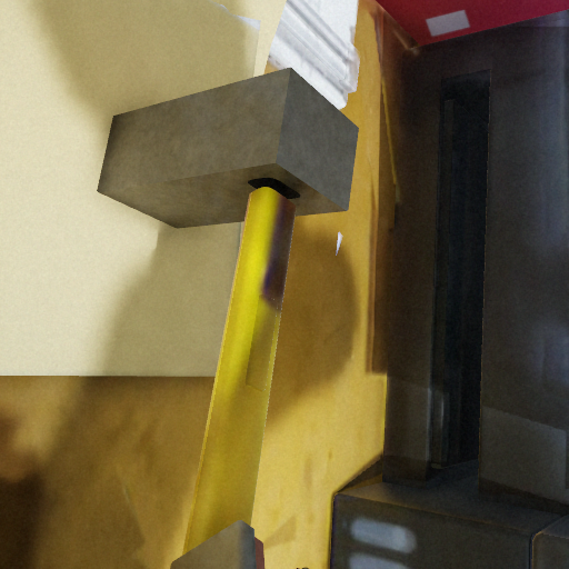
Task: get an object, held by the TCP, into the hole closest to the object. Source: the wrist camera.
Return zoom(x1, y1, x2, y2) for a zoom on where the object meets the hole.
zoom(170, 140, 370, 340)
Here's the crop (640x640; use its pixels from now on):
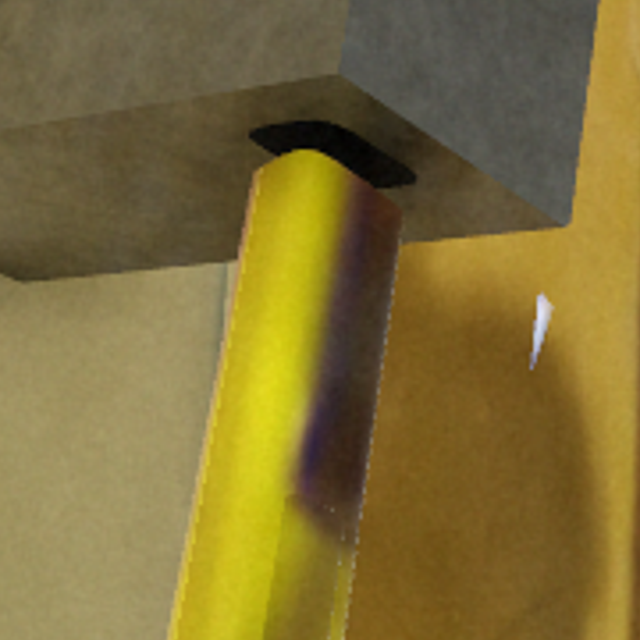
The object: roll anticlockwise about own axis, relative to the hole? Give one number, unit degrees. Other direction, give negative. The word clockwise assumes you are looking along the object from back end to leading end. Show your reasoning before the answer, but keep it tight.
Across its leading end, its midline runs from x=281, y=144 to x=381, y=213
Matched to the hole, that would run from x=291, y=140 to x=371, y=217
So it's rolled about 11° anticlockwise
Answer: 11
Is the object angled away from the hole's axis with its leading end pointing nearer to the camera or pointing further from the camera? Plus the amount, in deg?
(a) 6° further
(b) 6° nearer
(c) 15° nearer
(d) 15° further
d
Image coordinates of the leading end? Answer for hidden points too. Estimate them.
x=332, y=179
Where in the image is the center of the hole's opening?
x=334, y=157
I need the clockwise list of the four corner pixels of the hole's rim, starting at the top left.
x=233, y=130, x=328, y=116, x=431, y=182, x=339, y=194
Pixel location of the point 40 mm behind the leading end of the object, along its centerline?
x=267, y=573
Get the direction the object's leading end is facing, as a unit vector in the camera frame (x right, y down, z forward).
[0.13, -0.88, 0.47]
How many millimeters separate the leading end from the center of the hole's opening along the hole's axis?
1.3 mm
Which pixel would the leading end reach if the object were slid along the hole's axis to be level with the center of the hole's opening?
x=334, y=166
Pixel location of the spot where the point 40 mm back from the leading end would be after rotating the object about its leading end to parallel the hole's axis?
x=264, y=608
